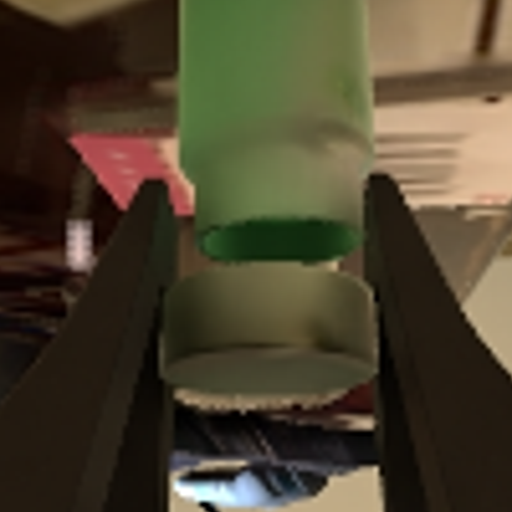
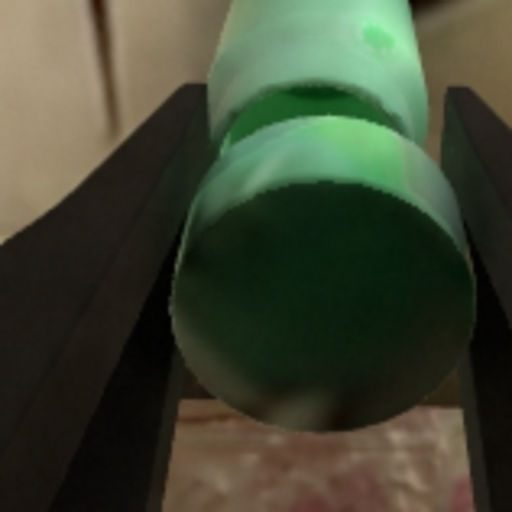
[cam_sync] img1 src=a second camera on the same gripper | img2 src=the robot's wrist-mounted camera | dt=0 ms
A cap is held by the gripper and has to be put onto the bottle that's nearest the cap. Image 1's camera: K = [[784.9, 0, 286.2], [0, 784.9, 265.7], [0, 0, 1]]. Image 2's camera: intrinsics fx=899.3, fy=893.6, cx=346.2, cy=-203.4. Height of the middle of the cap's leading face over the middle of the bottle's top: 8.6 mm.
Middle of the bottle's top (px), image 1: (279, 245)
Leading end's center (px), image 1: (269, 299)
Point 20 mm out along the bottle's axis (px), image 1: (282, 382)
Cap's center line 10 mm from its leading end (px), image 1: (269, 369)
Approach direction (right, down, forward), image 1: [-0.03, -0.95, 0.30]
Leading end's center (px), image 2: (324, 233)
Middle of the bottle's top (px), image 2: (312, 175)
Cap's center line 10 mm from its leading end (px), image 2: (324, 306)
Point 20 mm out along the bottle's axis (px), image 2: (306, 295)
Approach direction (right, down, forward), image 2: [-0.01, -0.15, 0.99]
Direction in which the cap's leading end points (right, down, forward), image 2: [-0.02, -0.23, 0.97]
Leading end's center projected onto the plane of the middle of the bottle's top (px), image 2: (325, 187)
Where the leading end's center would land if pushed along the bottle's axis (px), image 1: (268, 242)
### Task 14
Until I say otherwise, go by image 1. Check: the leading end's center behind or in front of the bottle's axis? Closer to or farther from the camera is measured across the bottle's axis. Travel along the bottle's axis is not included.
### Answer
In front
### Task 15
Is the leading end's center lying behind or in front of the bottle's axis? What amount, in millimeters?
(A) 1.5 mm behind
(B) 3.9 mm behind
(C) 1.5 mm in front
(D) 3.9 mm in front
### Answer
C
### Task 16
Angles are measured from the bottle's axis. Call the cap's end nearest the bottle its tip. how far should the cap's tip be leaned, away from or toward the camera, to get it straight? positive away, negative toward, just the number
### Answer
-5°
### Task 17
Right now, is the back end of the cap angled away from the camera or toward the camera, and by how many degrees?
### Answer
Toward the camera, 5 degrees
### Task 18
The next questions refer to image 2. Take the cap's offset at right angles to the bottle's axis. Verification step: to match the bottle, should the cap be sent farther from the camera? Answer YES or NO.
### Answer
NO
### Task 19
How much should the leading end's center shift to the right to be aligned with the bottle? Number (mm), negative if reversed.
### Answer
-1.6
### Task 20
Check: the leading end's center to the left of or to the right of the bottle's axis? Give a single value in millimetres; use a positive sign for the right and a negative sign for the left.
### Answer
1.6
